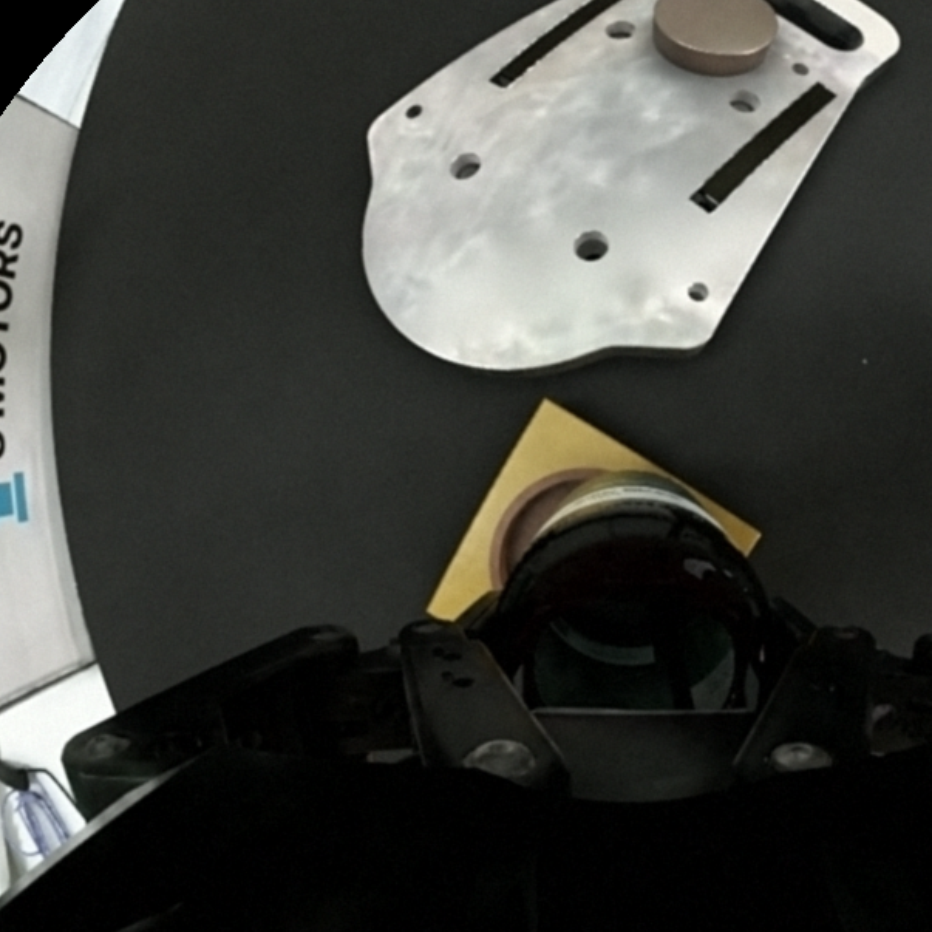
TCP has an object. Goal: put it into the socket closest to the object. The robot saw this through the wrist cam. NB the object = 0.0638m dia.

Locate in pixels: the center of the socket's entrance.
(585, 567)

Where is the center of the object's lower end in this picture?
(630, 555)

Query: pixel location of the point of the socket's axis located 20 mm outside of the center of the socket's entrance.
(581, 578)

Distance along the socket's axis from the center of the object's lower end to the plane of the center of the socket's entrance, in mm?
Hard to tell when looking along the axis: roughly 1 to 23 mm. A side view would help.

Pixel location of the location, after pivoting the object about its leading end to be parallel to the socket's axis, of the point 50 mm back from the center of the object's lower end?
(630, 584)

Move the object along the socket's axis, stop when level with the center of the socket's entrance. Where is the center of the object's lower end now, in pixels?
(630, 553)

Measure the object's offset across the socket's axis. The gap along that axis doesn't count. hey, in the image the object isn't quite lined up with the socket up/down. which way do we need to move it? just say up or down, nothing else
down

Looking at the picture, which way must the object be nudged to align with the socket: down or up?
Down

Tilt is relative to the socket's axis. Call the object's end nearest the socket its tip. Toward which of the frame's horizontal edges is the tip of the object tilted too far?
Toward the top edge

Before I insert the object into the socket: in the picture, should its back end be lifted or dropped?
Lifted
